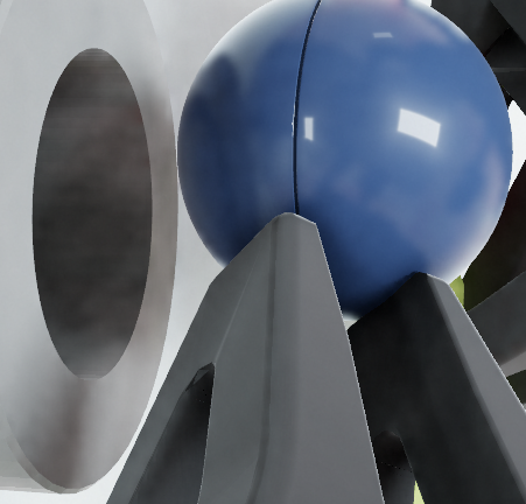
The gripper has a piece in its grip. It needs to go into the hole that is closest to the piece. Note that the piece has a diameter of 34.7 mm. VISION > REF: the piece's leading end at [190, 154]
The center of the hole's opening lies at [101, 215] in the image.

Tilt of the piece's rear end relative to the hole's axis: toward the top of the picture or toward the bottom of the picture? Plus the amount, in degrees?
0°
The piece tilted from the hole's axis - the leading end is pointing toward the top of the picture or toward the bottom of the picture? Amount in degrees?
0°
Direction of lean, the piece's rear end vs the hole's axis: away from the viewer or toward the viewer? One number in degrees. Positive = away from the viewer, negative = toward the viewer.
-7
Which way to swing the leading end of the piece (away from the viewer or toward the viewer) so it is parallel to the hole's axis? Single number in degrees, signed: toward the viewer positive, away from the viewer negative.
7
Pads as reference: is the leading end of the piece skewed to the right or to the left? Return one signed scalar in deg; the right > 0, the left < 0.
-45
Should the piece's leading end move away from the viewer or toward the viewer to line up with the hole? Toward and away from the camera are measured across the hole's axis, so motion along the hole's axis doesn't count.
Toward
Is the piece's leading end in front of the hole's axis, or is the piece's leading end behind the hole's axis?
Behind
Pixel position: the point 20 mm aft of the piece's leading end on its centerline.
[368, 154]
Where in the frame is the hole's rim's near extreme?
[31, 219]
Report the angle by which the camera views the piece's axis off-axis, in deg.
67
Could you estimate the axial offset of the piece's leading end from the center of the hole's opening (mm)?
8.7
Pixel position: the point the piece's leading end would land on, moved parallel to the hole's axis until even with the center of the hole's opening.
[114, 154]
